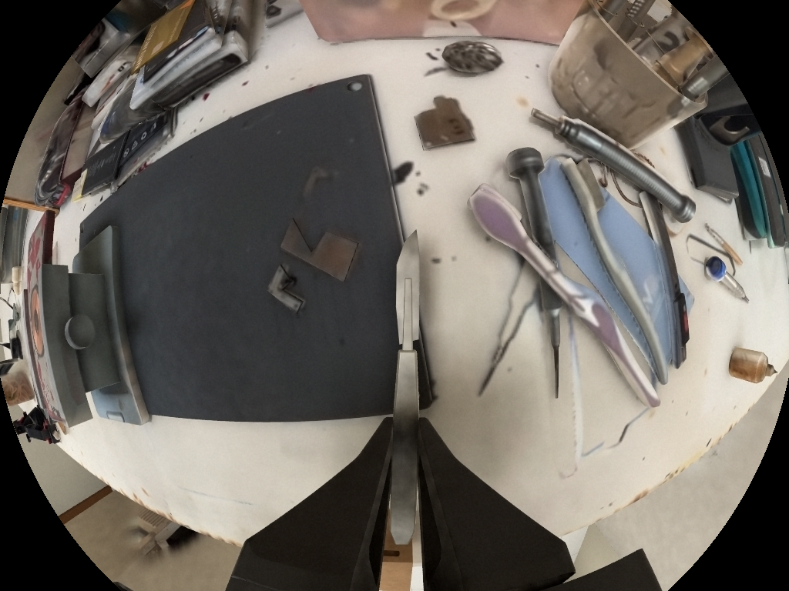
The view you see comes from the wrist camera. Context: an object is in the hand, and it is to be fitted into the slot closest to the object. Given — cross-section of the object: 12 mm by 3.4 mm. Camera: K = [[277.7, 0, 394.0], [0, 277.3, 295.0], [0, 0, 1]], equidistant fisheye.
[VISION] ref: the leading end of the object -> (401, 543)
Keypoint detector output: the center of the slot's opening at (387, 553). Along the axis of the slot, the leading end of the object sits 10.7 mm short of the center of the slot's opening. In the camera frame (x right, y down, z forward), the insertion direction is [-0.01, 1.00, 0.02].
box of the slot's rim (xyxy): [374, 549, 399, 556]
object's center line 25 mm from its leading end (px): (403, 509)
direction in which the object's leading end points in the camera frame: [-0.01, 1.00, -0.06]
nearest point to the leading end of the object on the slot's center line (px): (387, 542)
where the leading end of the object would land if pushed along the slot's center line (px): (401, 554)
